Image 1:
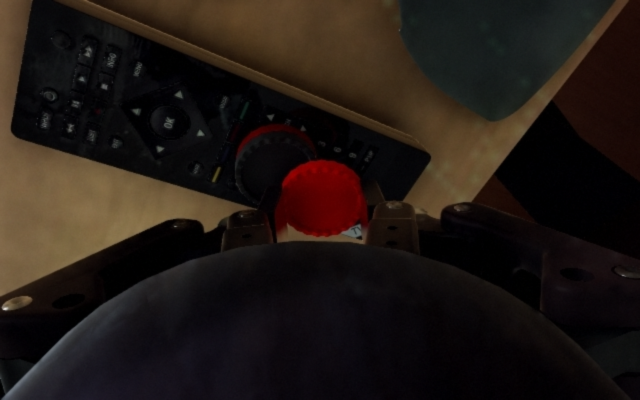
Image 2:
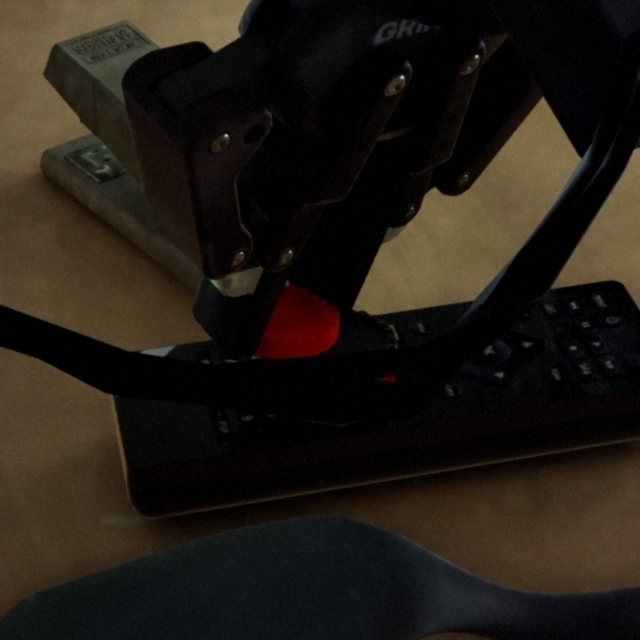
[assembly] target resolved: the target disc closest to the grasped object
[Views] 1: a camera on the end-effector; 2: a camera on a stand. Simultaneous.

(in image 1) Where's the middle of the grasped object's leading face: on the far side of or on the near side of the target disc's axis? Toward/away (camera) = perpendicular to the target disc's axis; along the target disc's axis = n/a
far side

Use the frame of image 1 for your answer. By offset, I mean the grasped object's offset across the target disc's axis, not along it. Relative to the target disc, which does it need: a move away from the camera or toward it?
toward

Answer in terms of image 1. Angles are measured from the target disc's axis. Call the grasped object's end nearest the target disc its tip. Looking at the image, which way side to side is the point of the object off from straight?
Right
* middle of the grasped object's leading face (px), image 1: [322, 195]
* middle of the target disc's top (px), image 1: [277, 175]
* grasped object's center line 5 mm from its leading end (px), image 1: [322, 202]
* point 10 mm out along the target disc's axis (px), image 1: [280, 189]
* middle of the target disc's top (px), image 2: [338, 340]
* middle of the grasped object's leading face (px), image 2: [278, 331]
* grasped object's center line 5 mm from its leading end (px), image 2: [279, 315]
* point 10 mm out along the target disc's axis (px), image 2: [337, 311]
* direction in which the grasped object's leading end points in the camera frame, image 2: [-0.07, 0.87, 0.49]
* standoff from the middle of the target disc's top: 7.9 mm
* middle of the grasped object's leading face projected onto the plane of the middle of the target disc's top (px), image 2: [280, 353]
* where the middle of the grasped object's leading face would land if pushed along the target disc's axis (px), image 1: [318, 184]
